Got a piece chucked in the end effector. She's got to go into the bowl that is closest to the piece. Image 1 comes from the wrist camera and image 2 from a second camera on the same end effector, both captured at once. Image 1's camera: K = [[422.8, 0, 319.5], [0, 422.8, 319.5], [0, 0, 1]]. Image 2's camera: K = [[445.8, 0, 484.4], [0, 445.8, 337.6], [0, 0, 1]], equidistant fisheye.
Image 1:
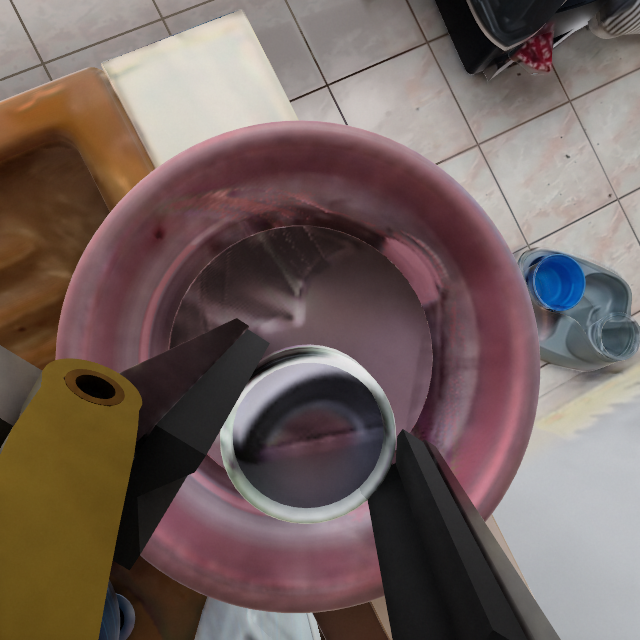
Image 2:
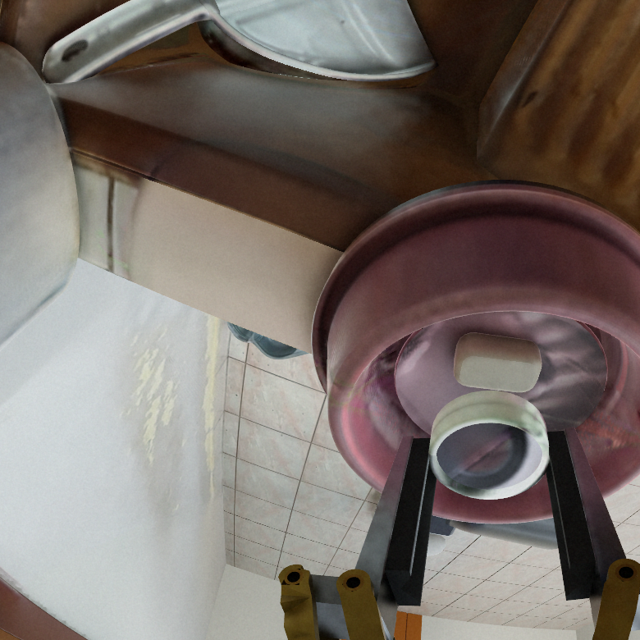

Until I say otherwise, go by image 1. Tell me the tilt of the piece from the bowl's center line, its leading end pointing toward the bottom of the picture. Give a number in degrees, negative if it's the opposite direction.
-6
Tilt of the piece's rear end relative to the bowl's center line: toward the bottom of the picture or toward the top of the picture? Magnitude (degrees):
Down, 6°
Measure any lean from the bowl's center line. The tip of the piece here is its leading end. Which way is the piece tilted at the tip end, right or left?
Right
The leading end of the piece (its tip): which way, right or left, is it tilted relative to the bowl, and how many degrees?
Right, 3°
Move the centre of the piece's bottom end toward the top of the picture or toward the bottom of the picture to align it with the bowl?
Up
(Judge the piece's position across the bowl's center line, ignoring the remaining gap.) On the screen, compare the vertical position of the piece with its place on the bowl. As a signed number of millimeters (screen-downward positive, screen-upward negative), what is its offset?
+19.8 mm
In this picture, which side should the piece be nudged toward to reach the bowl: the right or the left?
It should be nudged toward the right.
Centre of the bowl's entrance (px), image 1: (318,356)
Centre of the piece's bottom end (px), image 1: (307,421)
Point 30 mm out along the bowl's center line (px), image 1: (332,360)
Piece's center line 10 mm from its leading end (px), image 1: (308,432)
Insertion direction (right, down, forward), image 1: [-0.13, 0.05, 0.99]
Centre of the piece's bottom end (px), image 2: (489,434)
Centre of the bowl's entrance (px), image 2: (505,443)
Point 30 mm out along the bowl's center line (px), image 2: (508,498)
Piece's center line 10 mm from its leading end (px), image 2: (489,451)
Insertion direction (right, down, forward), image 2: [-0.02, -0.61, 0.79]
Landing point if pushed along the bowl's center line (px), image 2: (488,417)
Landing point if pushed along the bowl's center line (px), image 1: (304,415)
